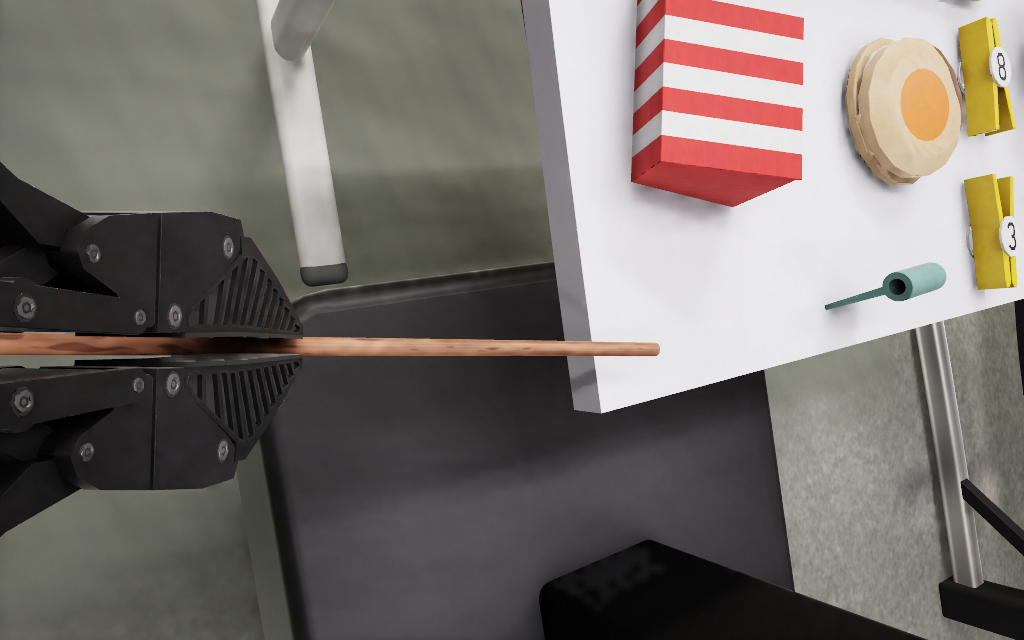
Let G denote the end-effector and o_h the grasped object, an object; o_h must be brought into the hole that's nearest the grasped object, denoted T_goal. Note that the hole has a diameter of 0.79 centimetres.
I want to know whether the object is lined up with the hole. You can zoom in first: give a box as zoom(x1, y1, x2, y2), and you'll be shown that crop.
zoom(524, 50, 1024, 550)
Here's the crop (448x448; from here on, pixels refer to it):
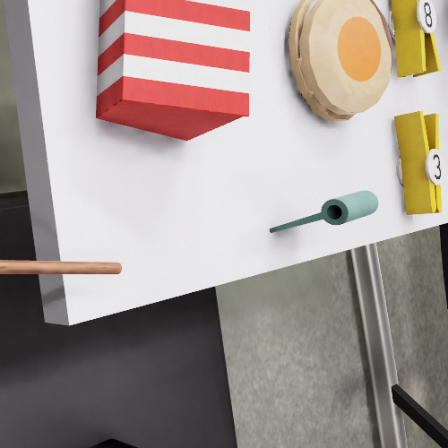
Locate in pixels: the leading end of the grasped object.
(119,268)
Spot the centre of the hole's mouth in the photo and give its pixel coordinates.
(334,212)
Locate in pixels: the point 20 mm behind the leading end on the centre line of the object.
(75,267)
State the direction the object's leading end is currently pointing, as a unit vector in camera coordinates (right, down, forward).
[0.96, 0.02, 0.27]
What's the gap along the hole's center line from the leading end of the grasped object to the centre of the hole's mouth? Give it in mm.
155.0 mm
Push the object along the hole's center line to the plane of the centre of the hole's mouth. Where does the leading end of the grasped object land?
(324,207)
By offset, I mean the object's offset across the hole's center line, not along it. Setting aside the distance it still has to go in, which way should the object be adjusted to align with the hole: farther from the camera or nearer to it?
Nearer
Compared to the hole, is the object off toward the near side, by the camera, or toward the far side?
Toward the far side, 4.3 mm.
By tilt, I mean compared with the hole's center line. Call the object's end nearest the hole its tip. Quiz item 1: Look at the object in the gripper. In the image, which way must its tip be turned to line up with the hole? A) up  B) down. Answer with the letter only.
A
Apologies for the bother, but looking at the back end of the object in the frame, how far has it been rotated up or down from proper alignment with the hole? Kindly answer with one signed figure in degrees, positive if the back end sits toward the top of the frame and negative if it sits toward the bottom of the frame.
+15°
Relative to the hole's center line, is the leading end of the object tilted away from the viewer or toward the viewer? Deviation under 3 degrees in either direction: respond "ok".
toward
